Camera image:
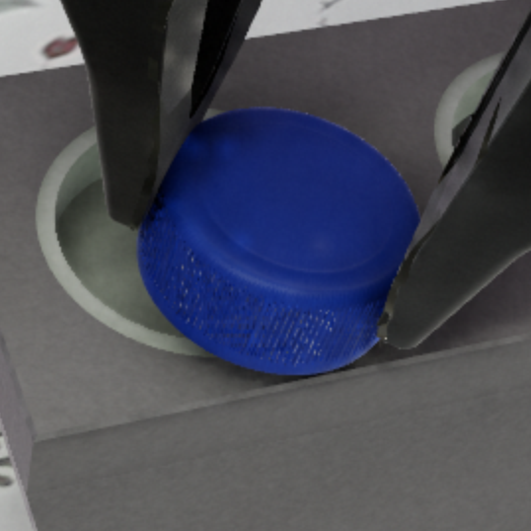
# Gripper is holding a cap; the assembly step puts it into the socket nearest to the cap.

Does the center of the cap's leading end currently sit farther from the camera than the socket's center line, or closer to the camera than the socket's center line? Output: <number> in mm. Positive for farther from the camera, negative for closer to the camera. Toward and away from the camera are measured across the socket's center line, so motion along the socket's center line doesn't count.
-6.8
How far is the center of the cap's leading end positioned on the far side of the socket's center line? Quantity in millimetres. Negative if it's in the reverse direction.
-6.8
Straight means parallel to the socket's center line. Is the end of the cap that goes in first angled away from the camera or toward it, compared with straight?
toward
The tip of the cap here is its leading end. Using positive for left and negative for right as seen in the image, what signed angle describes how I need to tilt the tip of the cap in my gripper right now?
-5.4°
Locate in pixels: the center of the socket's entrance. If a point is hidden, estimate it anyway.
(199, 224)
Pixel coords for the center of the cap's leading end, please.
(264, 269)
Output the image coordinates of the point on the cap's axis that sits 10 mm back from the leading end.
(290, 211)
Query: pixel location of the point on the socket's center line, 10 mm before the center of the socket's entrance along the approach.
(212, 167)
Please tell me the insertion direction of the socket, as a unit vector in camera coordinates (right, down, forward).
[-0.08, 0.62, 0.78]
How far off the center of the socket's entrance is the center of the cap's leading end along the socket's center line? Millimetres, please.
2.7 mm
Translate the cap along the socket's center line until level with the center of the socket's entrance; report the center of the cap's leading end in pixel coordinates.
(260, 284)
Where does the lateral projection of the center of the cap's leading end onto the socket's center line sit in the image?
(202, 208)
